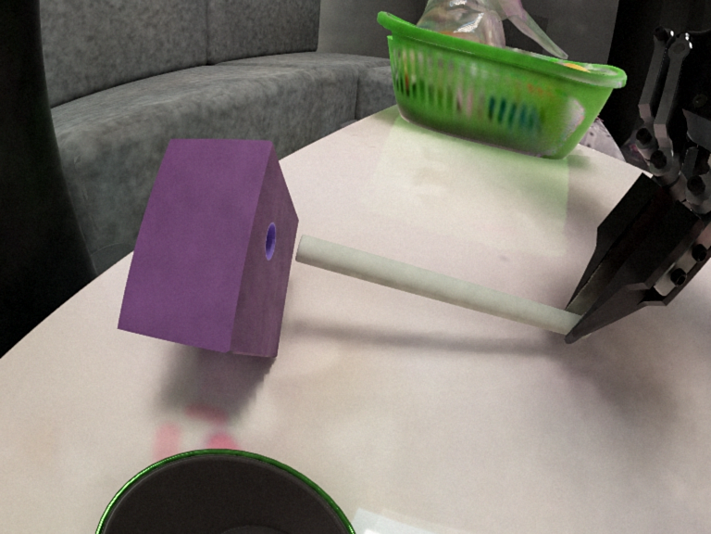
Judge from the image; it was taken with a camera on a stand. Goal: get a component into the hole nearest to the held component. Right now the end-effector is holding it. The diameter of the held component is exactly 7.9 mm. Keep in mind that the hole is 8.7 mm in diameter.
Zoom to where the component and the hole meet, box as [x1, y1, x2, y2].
[220, 160, 390, 330]
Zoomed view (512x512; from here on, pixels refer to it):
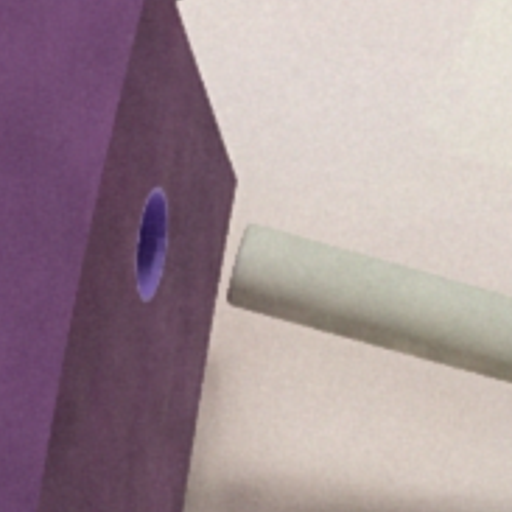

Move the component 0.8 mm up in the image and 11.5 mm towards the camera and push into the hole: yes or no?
No. Swing the component's tail end 9° up in the image and 7° towards the camera, pivoting on its leading end. Then make that move, and slide it straight in.

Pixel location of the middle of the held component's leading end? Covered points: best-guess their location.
(236, 262)

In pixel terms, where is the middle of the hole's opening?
(152, 244)

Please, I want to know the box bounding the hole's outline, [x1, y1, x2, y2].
[137, 191, 166, 296]

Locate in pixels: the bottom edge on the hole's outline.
(146, 297)

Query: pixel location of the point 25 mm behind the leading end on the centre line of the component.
(493, 334)

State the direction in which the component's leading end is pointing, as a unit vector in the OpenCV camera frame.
[-0.96, -0.27, -0.11]

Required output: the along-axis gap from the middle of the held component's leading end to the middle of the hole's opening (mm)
5.1 mm

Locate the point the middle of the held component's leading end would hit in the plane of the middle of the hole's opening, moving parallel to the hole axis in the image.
(183, 256)

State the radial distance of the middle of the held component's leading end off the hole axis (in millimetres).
11.5 mm
